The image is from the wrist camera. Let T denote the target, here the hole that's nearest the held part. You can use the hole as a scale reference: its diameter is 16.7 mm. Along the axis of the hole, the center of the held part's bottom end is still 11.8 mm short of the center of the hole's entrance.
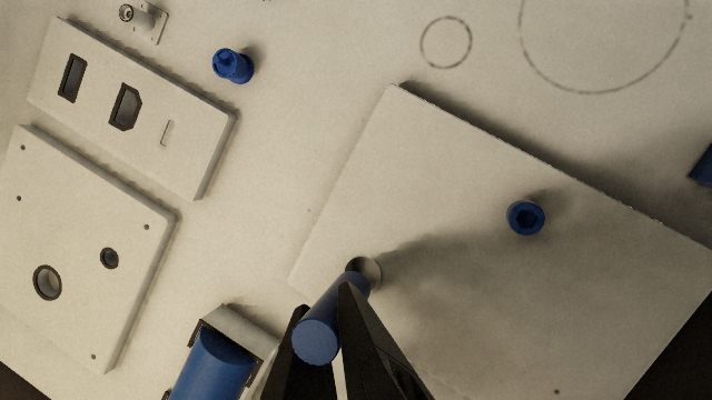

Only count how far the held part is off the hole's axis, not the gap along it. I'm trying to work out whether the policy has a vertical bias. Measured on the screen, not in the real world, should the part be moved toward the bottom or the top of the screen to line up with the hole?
Top

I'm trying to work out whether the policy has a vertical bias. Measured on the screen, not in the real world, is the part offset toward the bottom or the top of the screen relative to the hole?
Bottom

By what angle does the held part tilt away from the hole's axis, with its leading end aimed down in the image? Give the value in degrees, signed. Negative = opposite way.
-1

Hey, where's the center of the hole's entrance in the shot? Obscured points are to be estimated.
(362, 274)

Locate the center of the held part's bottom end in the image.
(352, 288)

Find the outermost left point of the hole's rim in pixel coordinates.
(344, 273)

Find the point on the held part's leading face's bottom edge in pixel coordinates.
(352, 306)

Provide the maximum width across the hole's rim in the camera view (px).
37 px

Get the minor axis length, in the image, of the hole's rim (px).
34 px

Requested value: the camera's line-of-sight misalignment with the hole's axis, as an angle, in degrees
21°

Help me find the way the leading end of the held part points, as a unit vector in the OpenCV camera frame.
[0.24, -0.13, 0.96]

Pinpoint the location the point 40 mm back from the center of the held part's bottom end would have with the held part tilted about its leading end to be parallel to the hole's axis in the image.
(324, 328)

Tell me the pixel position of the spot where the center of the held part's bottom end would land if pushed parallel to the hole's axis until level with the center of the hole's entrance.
(358, 279)

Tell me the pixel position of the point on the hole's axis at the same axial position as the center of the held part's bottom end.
(356, 282)

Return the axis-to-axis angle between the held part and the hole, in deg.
1°
